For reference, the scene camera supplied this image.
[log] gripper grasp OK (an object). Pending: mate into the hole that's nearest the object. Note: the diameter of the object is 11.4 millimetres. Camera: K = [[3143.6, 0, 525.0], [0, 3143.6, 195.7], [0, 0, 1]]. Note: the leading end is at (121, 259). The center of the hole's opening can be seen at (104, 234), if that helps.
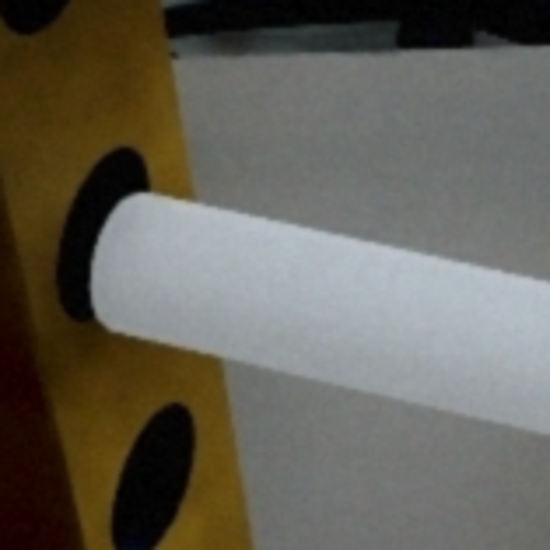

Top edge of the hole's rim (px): (129, 155)
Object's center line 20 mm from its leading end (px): (346, 311)
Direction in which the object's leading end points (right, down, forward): [-0.92, -0.20, 0.34]
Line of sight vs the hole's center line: 64°
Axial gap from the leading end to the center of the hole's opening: 1.9 mm
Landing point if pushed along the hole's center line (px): (101, 253)
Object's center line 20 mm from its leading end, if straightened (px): (343, 328)

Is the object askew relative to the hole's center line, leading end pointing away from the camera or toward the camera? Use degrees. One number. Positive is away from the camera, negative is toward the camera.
1

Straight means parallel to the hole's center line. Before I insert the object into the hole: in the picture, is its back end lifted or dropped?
Lifted

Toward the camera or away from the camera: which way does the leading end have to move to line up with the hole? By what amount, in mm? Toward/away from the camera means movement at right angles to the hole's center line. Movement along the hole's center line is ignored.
0.4 mm toward
